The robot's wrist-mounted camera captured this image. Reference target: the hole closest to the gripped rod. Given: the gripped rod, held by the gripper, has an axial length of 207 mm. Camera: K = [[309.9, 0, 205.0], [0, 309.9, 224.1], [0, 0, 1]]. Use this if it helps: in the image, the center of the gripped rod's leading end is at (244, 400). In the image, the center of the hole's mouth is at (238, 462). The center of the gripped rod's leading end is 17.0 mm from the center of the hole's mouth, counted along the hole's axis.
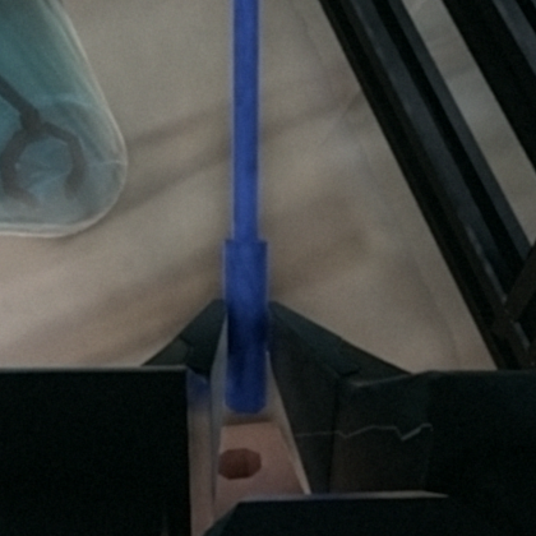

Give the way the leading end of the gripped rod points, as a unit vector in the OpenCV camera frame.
[0.01, 1.00, 0.06]
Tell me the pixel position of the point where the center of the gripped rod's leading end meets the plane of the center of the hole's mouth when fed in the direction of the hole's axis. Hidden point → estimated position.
(251, 455)
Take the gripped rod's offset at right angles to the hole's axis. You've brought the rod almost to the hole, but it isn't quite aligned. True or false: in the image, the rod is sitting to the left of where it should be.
False
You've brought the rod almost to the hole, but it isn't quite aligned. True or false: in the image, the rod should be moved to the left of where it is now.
True
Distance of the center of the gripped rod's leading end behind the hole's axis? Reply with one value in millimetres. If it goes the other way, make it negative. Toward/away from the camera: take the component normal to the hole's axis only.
3.3
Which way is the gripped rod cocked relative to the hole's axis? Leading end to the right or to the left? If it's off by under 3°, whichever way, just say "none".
Left
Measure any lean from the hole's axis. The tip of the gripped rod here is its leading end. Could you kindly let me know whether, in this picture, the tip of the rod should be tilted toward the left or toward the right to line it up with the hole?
The tip should be tilted toward the right.
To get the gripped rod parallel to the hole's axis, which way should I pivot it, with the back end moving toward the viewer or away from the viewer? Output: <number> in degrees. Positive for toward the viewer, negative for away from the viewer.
-11
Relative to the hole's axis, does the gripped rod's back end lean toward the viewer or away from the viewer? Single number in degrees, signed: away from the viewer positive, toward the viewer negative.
-11
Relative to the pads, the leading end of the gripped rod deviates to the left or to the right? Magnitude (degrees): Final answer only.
1° left
